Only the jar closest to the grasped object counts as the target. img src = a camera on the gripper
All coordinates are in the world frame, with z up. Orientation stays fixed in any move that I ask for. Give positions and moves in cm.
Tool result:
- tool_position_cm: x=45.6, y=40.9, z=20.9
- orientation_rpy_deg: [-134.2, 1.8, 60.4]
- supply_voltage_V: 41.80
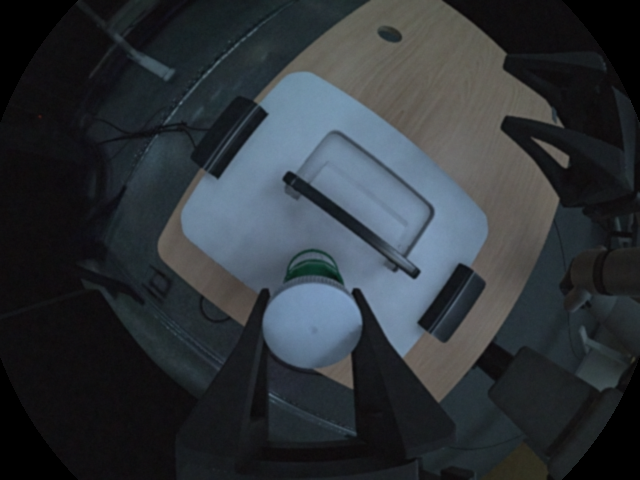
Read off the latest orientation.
[-134.2, 1.8, 60.4]
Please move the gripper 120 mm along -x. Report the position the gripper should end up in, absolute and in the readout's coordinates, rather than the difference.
x=33.6, y=40.9, z=20.9
